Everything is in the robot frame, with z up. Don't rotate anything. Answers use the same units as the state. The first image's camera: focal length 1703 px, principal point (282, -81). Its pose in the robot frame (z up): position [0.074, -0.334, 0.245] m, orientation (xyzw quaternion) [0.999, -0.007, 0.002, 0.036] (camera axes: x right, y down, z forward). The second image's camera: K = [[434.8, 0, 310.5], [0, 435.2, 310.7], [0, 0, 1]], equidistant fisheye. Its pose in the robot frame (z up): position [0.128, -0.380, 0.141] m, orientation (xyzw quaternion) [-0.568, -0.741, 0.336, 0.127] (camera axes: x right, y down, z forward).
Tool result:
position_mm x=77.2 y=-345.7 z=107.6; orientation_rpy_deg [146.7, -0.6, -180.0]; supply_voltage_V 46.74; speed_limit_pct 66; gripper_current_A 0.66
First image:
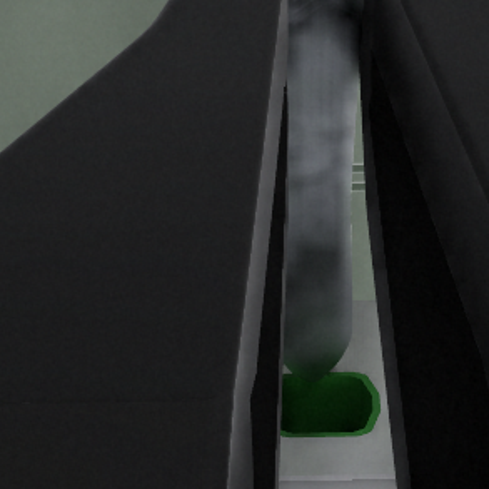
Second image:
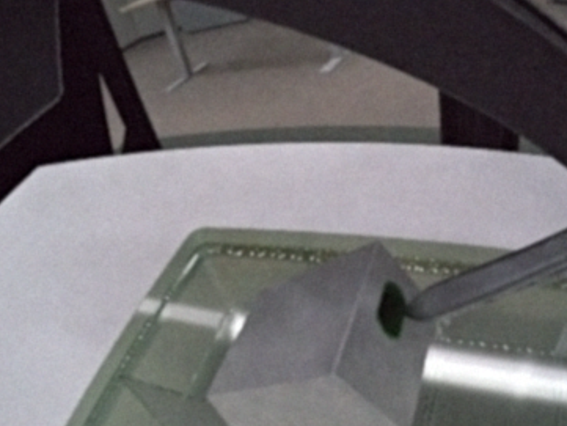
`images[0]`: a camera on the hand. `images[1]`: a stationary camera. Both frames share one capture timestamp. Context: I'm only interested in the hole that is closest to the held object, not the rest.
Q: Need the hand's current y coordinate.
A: -345.7 mm
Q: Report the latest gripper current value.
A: 0.66 A
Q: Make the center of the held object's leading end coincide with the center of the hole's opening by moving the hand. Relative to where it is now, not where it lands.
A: x=0.7 y=-2.4 z=1.5
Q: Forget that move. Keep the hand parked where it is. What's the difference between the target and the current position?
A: x=0.0 y=0.0 z=0.0
